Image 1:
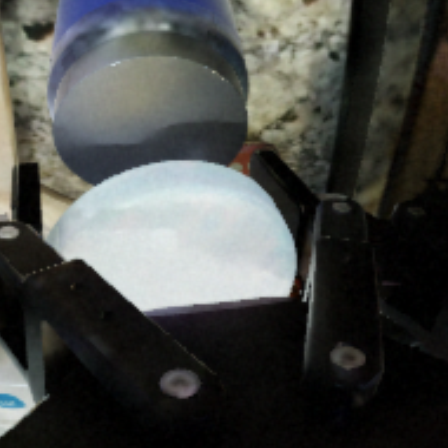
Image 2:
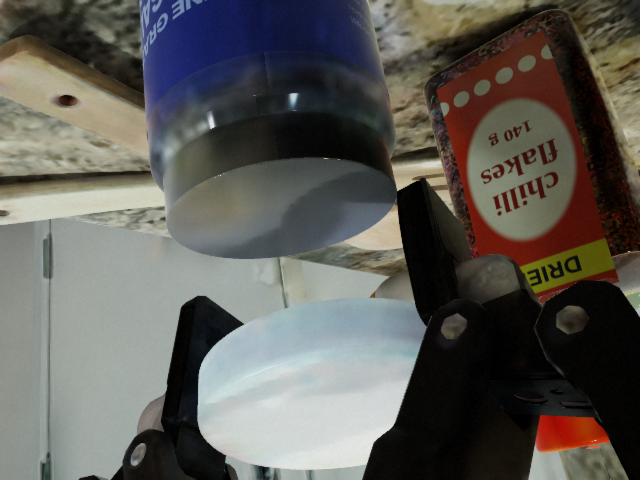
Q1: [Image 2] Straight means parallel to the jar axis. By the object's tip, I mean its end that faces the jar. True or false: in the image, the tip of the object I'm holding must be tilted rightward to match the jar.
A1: False

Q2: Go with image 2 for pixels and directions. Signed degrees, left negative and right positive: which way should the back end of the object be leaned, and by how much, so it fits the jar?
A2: +3°

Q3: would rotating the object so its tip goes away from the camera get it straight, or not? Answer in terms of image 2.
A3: no

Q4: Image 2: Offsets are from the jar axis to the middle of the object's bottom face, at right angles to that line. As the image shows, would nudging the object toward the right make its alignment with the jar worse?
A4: Yes

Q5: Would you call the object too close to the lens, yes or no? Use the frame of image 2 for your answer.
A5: No
